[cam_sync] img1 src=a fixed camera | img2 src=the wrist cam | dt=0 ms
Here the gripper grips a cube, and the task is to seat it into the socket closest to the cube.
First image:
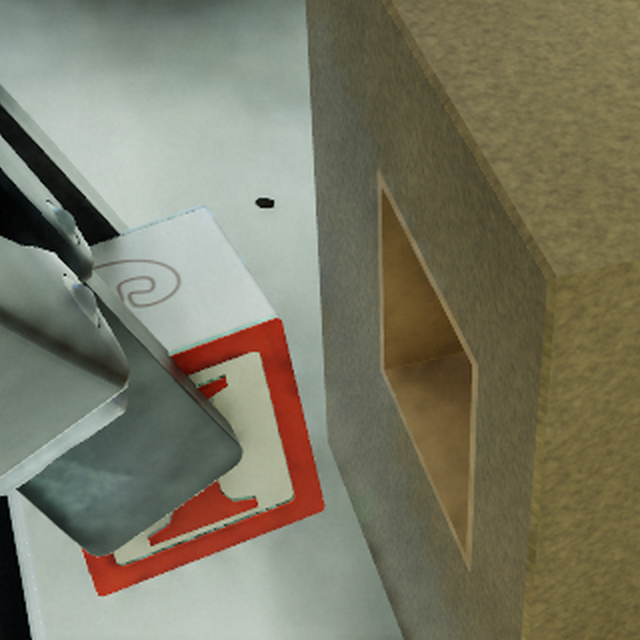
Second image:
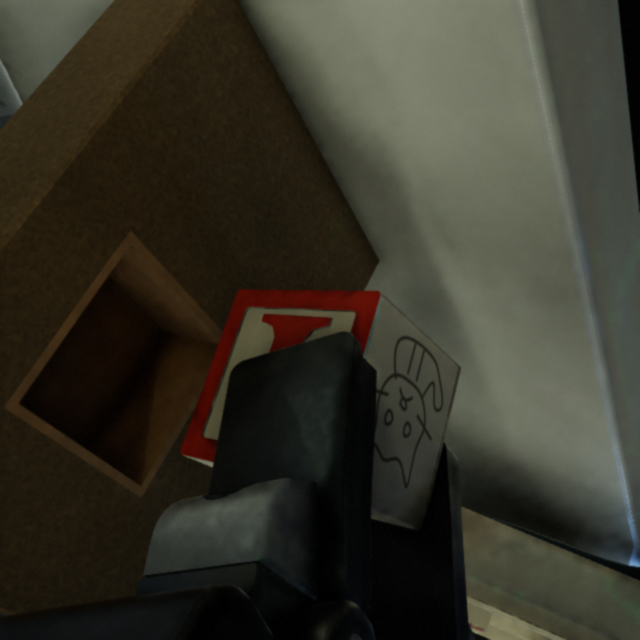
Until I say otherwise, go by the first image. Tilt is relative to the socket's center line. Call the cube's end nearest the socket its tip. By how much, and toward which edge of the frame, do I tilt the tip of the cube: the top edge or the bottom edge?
8° toward the bottom edge
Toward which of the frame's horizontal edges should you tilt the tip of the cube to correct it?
Toward the bottom edge
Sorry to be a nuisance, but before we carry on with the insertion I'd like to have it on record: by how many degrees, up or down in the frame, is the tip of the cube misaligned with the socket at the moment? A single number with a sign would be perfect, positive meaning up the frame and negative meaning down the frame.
+8°
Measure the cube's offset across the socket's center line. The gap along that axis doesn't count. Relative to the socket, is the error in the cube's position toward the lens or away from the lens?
Away from the lens
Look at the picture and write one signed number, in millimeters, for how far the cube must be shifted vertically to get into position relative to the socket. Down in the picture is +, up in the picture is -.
+6.1 mm
